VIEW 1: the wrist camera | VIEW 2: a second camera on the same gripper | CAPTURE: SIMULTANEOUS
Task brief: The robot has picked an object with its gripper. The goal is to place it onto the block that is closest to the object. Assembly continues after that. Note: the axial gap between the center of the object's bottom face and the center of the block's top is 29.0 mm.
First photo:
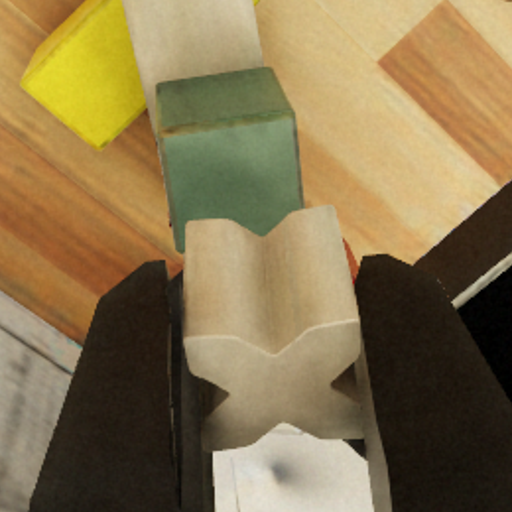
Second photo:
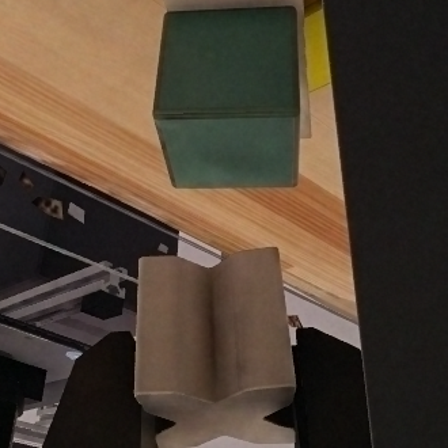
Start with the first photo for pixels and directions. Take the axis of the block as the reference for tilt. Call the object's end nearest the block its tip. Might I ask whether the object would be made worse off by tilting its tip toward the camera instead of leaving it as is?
Yes
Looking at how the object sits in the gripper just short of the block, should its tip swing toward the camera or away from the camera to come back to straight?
Its tip should swing 8° away from the camera.
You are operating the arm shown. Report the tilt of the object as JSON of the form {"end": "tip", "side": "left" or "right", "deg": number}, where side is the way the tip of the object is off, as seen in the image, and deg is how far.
{"end": "tip", "side": "right", "deg": 6}
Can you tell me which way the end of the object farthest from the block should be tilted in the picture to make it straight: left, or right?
Right
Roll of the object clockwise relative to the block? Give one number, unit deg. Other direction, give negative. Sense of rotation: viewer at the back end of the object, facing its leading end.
0
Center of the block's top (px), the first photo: x=234, y=186
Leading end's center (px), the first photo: x=266, y=267
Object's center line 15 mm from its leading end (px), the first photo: x=273, y=338
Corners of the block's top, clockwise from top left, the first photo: x=155, y=131, x=297, y=110, x=309, y=237, x=176, y=257
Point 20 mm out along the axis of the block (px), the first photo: x=246, y=239
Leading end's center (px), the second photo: x=213, y=287
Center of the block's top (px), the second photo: x=229, y=155
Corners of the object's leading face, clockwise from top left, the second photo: x=137, y=255, x=278, y=245, x=281, y=314, x=158, y=322
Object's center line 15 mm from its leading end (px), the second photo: x=217, y=364
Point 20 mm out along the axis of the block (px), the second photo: x=227, y=243
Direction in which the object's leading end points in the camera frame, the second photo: [0.01, -0.72, 0.69]
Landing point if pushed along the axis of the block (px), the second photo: x=218, y=155
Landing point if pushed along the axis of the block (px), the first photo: x=245, y=185
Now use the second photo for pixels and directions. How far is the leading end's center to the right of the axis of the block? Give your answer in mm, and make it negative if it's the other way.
-2
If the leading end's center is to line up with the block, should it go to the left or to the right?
Right
